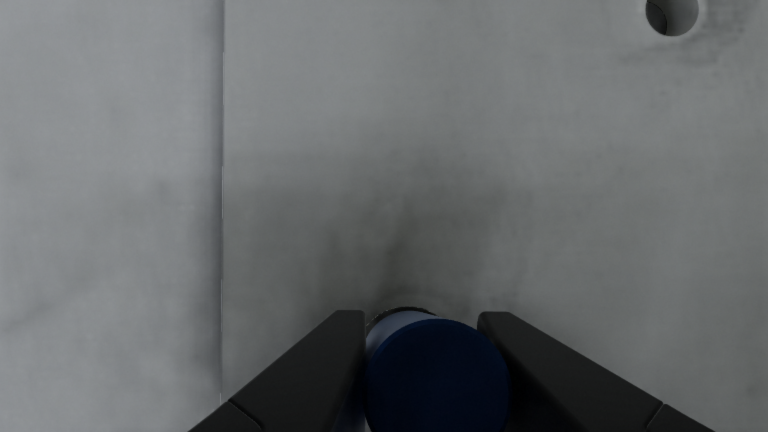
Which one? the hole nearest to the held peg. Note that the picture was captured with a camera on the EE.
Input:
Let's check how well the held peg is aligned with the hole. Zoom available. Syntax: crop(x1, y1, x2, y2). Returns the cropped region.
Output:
crop(310, 202, 540, 432)
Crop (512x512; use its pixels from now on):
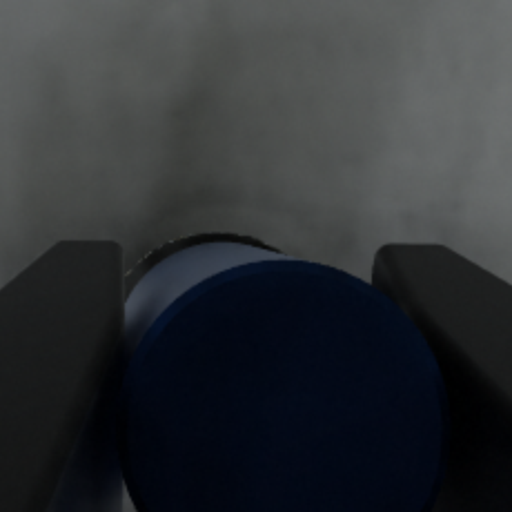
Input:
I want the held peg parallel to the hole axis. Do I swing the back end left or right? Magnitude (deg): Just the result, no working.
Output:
Right, 0.9°
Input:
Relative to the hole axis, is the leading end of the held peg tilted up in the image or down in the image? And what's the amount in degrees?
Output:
Down, 7.2°
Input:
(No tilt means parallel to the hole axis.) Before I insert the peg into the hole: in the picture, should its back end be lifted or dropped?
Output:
Dropped
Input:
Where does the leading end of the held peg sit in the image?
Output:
[221, 350]
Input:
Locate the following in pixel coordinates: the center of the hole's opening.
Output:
[216, 347]
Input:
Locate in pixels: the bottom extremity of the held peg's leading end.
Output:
[222, 459]
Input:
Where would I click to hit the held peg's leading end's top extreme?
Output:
[221, 241]
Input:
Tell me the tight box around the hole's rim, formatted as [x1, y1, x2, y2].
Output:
[102, 233, 330, 461]
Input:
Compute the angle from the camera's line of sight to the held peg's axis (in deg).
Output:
5.5°
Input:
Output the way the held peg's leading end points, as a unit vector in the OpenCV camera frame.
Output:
[-0.03, 0.10, 0.99]
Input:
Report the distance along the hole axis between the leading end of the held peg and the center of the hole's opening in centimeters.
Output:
Can't tell exactly when looking along the axis: roughly 0.00 to 1.00 cm. A look from the side would help.
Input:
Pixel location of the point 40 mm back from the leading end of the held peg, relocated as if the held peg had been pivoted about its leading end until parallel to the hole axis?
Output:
[281, 506]
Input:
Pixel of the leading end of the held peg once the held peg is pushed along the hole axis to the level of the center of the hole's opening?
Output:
[219, 344]
